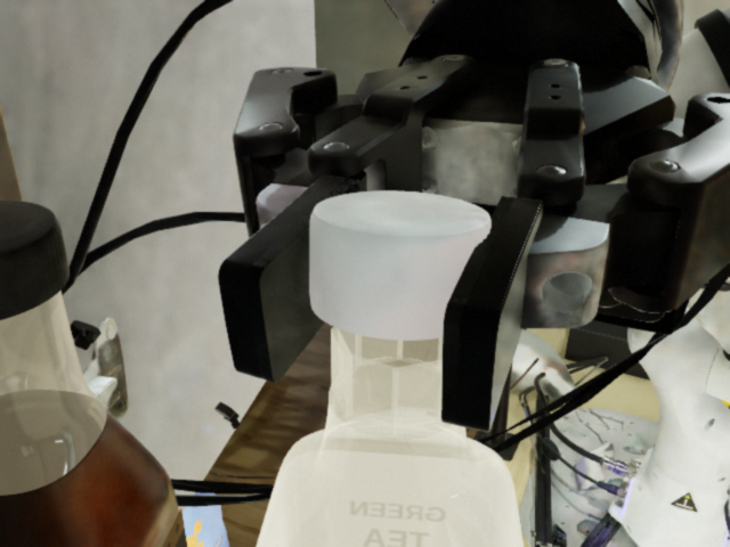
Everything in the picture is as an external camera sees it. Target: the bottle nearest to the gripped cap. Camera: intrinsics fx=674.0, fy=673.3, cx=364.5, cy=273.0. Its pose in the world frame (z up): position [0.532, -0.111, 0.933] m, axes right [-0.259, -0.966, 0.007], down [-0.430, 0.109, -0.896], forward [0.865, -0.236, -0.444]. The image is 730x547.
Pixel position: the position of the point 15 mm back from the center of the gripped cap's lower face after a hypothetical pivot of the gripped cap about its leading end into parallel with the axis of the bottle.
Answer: (399, 223)

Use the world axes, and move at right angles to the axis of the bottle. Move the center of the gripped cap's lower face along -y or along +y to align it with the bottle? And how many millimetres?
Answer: -y, 1 mm

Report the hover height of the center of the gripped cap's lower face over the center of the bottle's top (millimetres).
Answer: 7 mm

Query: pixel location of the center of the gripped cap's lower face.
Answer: (396, 303)

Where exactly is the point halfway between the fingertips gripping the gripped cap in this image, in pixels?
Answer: (349, 355)

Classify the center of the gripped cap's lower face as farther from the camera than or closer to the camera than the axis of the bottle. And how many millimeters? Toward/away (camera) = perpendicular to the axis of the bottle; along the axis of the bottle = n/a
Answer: Closer, 2 mm

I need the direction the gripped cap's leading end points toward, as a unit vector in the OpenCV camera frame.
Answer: [-0.03, 0.94, 0.34]

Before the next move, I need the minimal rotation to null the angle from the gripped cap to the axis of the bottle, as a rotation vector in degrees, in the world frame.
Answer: [-3, -6, 0]

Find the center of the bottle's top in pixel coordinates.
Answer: (399, 332)

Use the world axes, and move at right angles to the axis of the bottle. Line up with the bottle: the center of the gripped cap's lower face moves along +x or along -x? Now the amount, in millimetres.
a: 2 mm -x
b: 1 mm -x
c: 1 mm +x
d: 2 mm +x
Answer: d

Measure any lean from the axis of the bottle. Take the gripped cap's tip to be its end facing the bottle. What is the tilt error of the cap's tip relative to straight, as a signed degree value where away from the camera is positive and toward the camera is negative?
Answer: -7°

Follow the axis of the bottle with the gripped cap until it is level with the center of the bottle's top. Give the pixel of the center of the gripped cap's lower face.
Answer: (395, 339)

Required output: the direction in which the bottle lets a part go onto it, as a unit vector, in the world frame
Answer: [0.00, 0.00, -1.00]

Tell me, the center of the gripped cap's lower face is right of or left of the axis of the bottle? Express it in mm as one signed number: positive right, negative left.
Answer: -1

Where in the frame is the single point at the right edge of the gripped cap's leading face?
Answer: (484, 308)

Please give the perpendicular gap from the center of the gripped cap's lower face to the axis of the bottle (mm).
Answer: 2 mm
